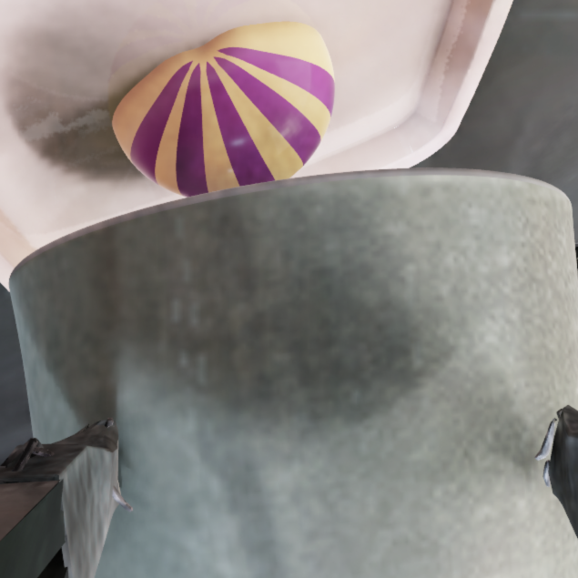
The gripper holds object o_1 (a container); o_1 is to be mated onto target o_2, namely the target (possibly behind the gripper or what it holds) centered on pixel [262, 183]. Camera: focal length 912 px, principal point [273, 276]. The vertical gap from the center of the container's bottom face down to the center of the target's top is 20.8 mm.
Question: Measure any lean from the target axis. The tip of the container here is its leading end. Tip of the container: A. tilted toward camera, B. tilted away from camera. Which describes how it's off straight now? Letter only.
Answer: A
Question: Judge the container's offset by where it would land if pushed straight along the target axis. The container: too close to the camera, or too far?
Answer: Too close
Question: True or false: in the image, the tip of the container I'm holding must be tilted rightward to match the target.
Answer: False
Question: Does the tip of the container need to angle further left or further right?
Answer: Further left
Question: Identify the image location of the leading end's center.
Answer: [292, 252]
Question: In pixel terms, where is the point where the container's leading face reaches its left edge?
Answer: [30, 291]
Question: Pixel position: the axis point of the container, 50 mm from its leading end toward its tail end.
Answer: [322, 473]
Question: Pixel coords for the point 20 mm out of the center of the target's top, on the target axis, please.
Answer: [293, 255]
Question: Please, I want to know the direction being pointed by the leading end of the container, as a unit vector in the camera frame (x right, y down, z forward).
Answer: [-0.13, -0.97, 0.19]
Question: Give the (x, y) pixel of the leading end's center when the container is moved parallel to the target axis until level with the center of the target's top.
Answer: [259, 176]
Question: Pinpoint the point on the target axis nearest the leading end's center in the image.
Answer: [294, 258]
